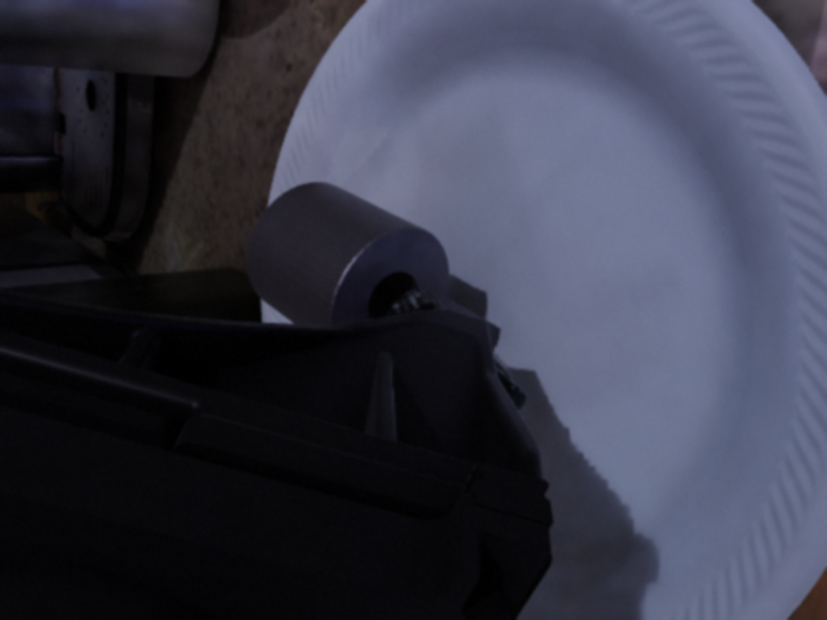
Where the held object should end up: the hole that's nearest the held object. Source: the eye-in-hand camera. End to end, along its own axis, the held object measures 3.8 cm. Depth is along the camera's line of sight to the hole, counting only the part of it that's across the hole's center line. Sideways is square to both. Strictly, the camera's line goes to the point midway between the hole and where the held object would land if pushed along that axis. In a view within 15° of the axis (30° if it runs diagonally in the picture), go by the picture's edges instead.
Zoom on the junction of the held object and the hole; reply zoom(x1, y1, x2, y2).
zoom(310, 190, 480, 360)
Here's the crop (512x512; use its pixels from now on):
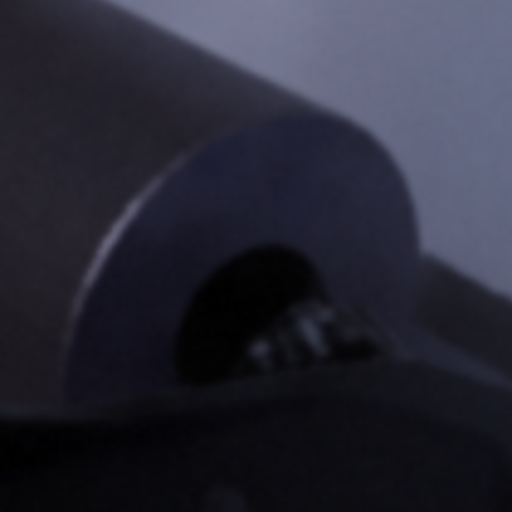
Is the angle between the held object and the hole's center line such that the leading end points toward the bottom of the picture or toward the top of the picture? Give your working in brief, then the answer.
Leading end at (297, 364)
10 mm back along its center line: (363, 438)
If it were straight, that would be at (376, 413)
The difference has a component of 28.1 px toward the bottom of the picture
At about 12.28 px/mm, that's 28.1 / 12.28 = 2.3 mm
Its tail end leans asin(2.3 / 10) = 13° that way, so its leading end points toward the top of the picture
Final answer: Up
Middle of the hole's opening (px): (252, 333)
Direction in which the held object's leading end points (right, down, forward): [-0.55, -0.60, 0.58]
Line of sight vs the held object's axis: 54°
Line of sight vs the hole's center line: 48°
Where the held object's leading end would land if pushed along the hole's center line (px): (250, 335)
